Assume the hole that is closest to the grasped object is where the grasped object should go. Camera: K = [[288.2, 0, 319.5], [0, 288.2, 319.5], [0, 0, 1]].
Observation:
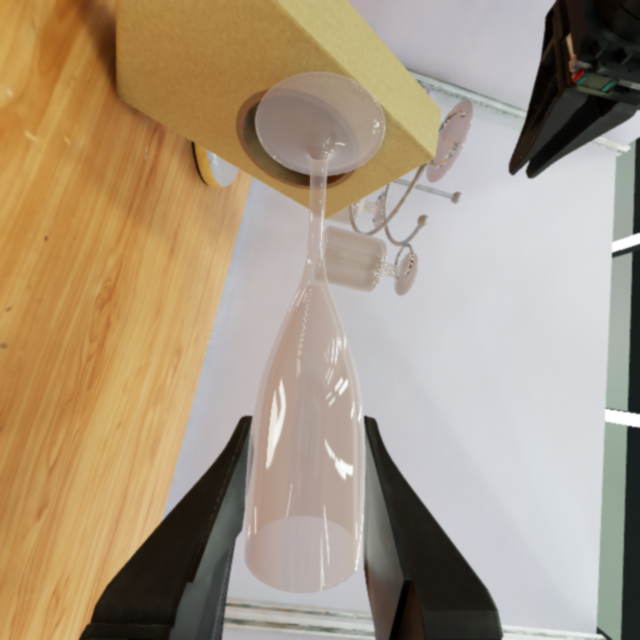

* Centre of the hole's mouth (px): [298, 149]
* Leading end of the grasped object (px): [320, 132]
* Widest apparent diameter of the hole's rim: 116 px
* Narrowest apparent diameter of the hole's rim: 82 px
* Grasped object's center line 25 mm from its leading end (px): [318, 174]
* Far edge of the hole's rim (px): [291, 182]
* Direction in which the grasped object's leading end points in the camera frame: [0.04, -0.99, 0.12]
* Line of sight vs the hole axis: 50°
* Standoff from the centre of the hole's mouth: 9.6 mm
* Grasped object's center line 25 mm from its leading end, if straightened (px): [311, 171]
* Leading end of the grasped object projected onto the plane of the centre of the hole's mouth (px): [323, 117]
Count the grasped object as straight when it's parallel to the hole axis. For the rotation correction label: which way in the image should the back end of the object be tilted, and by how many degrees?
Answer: Left, 10°
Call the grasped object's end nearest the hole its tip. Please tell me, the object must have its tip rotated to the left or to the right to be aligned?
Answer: To the right.
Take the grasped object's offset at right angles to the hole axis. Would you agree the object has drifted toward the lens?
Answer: Yes
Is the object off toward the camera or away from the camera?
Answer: toward the camera
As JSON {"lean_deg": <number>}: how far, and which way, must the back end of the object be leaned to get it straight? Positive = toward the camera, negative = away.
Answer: {"lean_deg": 2}
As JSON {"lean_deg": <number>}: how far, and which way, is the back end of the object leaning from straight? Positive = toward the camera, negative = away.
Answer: {"lean_deg": -2}
